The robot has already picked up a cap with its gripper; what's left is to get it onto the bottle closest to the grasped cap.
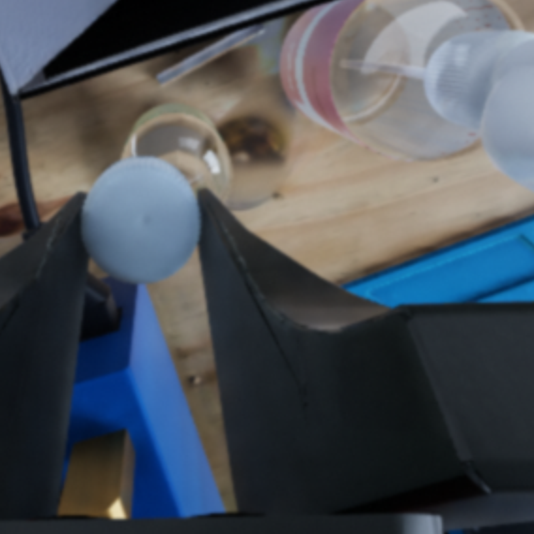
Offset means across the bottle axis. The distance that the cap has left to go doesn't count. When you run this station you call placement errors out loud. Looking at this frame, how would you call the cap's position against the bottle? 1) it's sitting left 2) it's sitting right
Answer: 1
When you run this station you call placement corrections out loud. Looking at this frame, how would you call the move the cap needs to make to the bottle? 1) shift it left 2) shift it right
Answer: 2
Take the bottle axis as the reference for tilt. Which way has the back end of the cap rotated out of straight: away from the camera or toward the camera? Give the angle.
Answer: Toward the camera, 7.1°
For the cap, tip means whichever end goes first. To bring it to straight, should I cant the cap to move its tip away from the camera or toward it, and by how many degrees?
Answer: Tip toward the camera, 7.1°
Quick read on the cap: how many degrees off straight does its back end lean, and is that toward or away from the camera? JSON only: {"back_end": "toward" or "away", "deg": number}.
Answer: {"back_end": "toward", "deg": 7.1}
